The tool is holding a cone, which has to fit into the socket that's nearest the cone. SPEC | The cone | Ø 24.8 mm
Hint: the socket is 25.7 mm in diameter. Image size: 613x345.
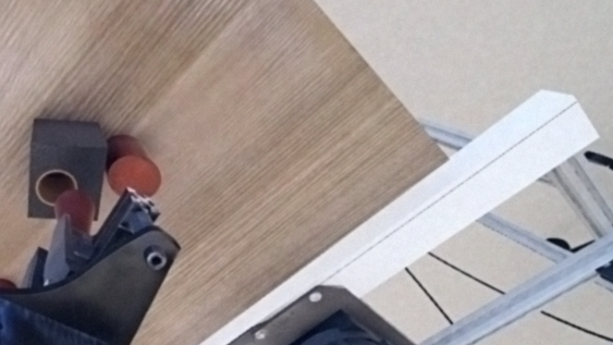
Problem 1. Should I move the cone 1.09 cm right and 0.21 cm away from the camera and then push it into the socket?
No. That move goes the wrong way. Swing the cone's rear end 2.9° right and 10.0° away from the camera, pivoting on its leading end. Shift the cone 1.09 cm left and 0.21 cm away from the camera. Then guide it straight in.
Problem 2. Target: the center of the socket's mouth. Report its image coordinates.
[56, 188]
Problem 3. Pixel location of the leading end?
[74, 208]
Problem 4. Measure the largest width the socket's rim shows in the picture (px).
37
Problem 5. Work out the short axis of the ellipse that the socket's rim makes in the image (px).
32
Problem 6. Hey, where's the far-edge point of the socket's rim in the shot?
[57, 204]
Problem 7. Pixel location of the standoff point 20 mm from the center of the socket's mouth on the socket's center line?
[57, 204]
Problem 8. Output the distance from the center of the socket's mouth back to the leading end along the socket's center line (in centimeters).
2.86
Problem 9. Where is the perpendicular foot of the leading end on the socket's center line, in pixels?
[57, 212]
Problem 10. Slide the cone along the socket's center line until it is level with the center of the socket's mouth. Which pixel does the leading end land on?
[72, 184]
